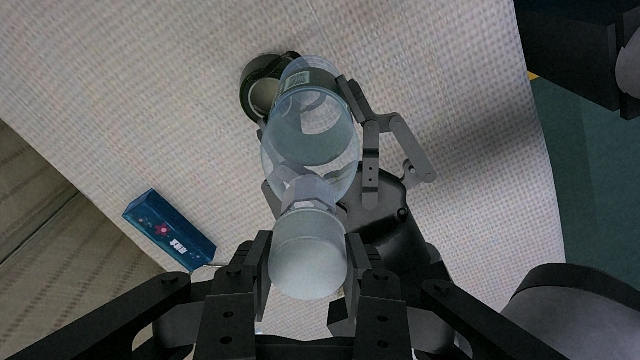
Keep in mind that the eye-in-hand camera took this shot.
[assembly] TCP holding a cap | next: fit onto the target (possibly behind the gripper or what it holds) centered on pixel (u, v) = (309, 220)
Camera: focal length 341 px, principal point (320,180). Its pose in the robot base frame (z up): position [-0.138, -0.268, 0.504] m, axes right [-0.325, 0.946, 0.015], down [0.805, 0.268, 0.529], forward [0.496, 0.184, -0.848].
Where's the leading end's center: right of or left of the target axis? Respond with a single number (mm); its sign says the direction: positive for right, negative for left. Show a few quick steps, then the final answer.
Leading end at (308,238), target at (309,220)
Gap along the axis ≈ 7.2 mm
Pushed straight on, it lands at (308,228)
Its miss has a component of 0.2 px left
Scale that way ≈ 2.15 px/mm
Offset = 0.2 / 2.15 = 0.1 mm
Final answer: -0.1
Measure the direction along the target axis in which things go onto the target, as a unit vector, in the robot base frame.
[0.00, 0.00, -1.00]
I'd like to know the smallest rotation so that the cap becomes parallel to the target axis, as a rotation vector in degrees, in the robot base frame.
[-2, 5, 0]
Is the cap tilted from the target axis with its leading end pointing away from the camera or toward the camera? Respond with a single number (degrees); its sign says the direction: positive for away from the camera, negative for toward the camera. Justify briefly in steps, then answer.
If it were straight, the cap would be seen about 42° from end-on
It's seen about 36° from end-on
Its tail end leans 42 - 36 = 6° toward the camera, so its leading end points away from the camera
Final answer: +6
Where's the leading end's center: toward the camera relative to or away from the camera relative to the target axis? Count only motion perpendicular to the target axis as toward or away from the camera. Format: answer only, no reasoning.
Away
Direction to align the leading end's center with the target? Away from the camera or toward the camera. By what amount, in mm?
Toward, 4.5 mm
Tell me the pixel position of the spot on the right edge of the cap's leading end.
(346,239)
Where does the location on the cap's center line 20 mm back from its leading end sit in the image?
(307,268)
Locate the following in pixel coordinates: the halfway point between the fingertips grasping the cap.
(308,257)
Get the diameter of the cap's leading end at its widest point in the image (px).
75 px
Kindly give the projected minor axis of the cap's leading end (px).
62 px
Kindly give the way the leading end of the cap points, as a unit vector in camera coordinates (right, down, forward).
[-0.01, -0.44, 0.90]
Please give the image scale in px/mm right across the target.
2.2
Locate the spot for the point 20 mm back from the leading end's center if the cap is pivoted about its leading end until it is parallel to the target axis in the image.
(308,272)
